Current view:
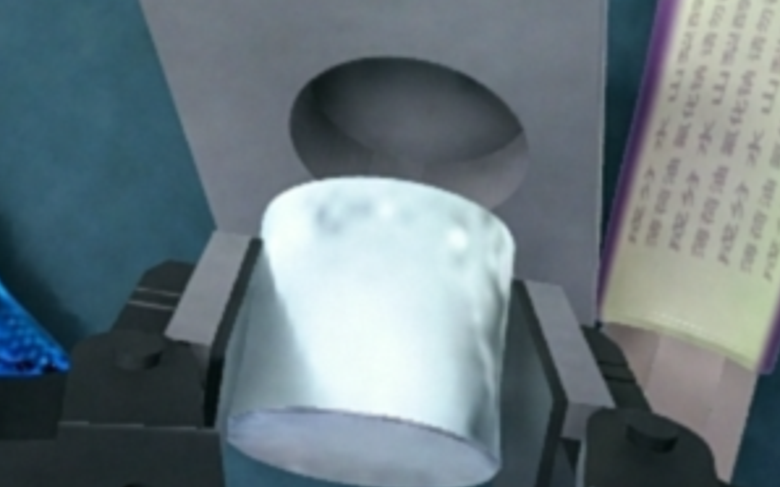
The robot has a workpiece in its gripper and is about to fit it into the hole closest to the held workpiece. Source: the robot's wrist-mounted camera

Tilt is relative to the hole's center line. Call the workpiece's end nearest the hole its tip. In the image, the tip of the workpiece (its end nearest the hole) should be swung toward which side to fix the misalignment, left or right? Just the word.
right
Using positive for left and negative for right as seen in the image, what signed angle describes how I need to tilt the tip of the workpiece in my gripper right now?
-5°
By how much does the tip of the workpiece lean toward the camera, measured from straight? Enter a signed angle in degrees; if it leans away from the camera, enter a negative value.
12°
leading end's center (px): (388, 235)
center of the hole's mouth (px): (406, 145)
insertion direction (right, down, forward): [0.20, -0.70, 0.69]
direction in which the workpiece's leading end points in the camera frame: [0.13, -0.84, 0.53]
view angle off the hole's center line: 49°
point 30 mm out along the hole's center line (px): (368, 315)
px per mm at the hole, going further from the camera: 4.4
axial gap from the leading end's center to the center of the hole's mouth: 17 mm
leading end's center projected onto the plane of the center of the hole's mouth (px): (408, 143)
